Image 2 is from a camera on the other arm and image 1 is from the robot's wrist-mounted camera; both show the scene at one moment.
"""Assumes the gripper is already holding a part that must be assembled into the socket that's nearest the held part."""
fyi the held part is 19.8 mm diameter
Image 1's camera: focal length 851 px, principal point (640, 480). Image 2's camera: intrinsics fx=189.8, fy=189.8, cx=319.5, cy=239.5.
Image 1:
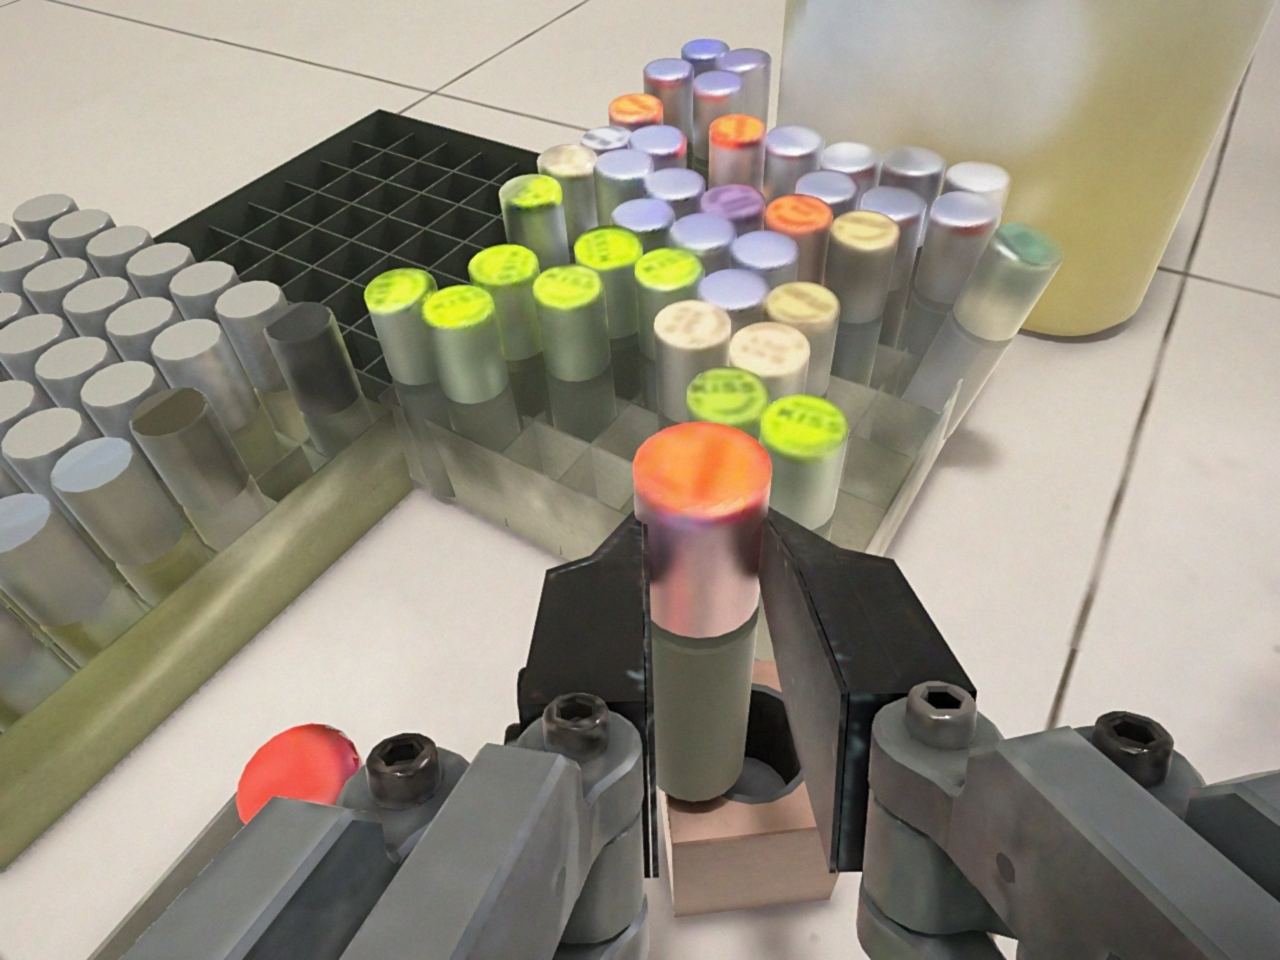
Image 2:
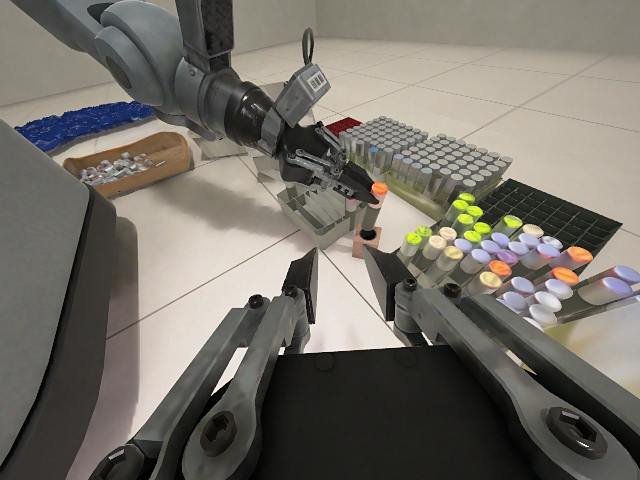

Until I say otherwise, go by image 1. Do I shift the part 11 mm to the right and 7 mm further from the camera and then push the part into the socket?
Not yet. Tilt the part's rear end 6 deg nearer to the camera, pivoting on its leading end. Then make that move, and push it straight in.
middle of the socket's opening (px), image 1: (749, 740)
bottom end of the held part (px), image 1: (693, 759)
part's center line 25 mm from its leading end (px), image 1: (695, 685)
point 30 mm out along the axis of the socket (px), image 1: (758, 665)
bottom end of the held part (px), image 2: (367, 226)
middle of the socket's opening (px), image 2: (368, 234)
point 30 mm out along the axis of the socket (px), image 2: (370, 220)
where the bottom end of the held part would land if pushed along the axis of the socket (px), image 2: (366, 227)
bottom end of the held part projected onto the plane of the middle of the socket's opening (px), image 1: (693, 765)
